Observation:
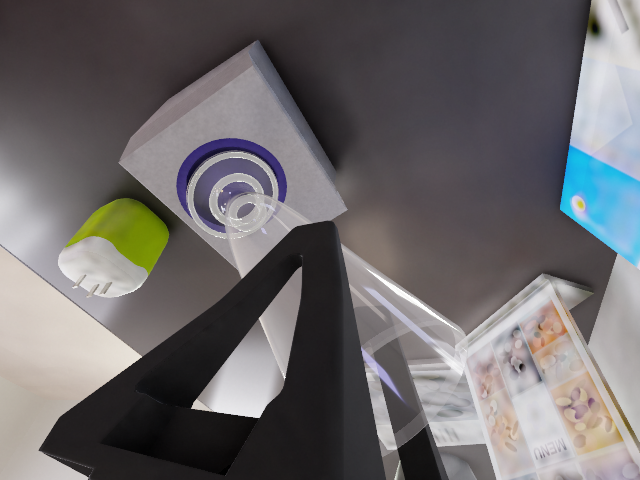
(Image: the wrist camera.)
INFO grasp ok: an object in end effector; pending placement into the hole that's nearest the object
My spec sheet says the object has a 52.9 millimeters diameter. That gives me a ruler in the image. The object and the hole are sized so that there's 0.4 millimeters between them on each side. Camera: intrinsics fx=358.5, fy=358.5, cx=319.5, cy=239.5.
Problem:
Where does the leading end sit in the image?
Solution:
(234, 196)
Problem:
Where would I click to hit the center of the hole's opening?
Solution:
(233, 190)
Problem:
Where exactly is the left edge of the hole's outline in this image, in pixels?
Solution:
(186, 192)
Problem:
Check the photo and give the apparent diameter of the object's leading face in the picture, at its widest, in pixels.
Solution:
93 px
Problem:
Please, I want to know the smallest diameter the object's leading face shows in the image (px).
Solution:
85 px
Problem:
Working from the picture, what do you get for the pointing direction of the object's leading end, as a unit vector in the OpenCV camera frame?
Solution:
[-0.46, -0.44, 0.77]
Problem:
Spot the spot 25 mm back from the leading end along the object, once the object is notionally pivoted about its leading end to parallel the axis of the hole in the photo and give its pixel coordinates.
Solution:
(236, 220)
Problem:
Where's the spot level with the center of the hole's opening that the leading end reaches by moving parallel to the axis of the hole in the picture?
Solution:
(233, 189)
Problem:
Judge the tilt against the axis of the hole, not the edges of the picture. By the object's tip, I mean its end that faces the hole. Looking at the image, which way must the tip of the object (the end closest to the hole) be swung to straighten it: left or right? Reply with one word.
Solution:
right
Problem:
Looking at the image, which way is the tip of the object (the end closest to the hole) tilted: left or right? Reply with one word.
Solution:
left
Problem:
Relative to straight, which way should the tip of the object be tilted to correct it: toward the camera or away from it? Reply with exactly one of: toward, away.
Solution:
toward
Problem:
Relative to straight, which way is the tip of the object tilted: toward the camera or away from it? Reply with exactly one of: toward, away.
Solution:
away
